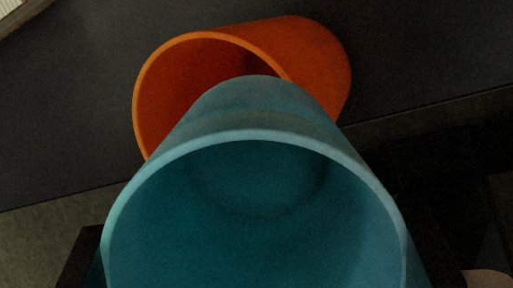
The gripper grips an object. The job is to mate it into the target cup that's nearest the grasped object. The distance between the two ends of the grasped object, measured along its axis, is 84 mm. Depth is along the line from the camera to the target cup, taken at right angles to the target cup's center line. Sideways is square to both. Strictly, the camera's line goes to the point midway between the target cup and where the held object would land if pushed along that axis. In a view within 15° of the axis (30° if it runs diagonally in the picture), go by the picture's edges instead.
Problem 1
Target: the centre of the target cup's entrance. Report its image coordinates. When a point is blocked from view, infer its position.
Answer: (216, 131)

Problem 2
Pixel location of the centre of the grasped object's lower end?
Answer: (256, 148)

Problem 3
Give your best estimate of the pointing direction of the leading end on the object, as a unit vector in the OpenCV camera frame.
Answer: [0.05, -0.40, 0.92]

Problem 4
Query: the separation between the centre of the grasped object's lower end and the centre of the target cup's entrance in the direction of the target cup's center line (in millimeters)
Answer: 16.2

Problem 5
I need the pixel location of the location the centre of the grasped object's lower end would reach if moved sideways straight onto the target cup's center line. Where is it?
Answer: (196, 146)

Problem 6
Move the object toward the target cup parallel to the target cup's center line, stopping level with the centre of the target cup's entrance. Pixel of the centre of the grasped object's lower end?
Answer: (274, 133)

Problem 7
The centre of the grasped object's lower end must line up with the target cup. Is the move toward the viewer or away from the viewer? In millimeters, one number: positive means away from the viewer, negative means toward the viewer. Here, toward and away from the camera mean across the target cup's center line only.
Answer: +20.3

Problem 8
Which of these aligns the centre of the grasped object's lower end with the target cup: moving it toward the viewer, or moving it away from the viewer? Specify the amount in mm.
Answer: 20.3 mm away

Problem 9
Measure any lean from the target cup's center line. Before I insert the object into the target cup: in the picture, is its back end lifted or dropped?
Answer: Dropped

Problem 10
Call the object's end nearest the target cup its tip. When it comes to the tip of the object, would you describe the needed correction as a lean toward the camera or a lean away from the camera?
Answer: Toward

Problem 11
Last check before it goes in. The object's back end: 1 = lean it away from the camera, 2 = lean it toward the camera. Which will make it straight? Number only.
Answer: 1
